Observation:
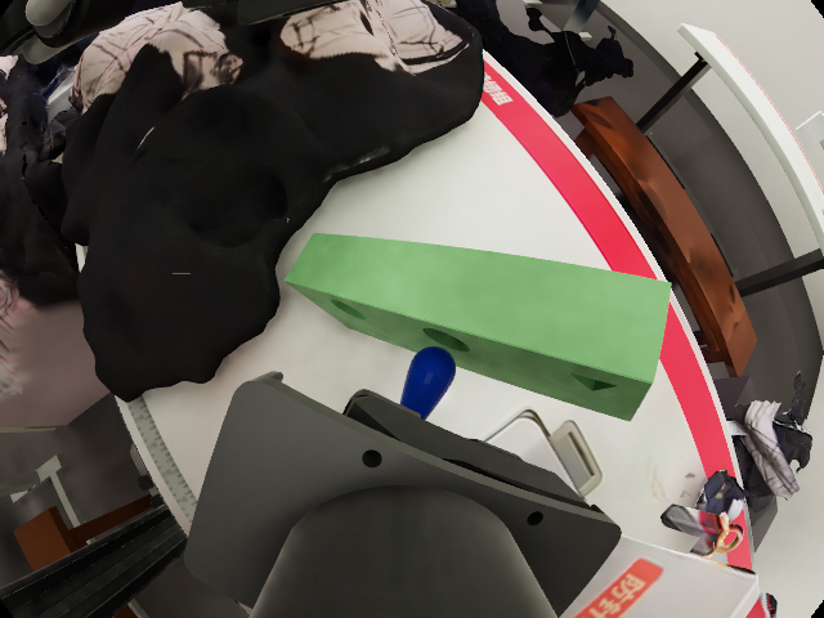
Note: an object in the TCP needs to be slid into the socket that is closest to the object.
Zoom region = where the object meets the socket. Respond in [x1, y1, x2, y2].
[380, 310, 510, 440]
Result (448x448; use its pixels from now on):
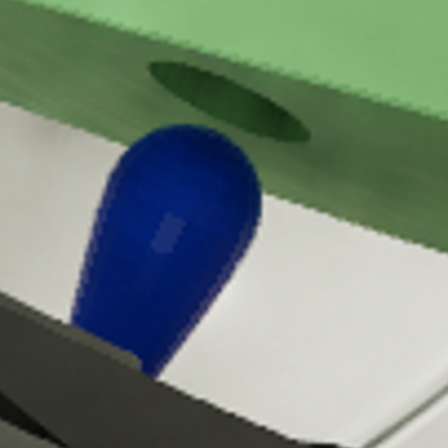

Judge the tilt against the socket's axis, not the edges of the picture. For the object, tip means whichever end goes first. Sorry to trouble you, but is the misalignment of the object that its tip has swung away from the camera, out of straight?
No

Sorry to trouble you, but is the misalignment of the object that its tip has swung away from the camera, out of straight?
No

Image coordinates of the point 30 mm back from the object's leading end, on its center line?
[123, 330]

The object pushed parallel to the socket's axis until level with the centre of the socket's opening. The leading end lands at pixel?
[227, 108]

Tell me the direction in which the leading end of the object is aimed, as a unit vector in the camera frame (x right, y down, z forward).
[0.41, -0.91, 0.02]

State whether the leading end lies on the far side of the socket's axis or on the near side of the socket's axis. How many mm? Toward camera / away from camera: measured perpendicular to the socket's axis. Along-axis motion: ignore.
Unclear from this view: somewhere between 1.0 mm to the far side and 12.0 mm to the far side. I'd look again from closer, or from another side.

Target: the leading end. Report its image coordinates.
[217, 130]
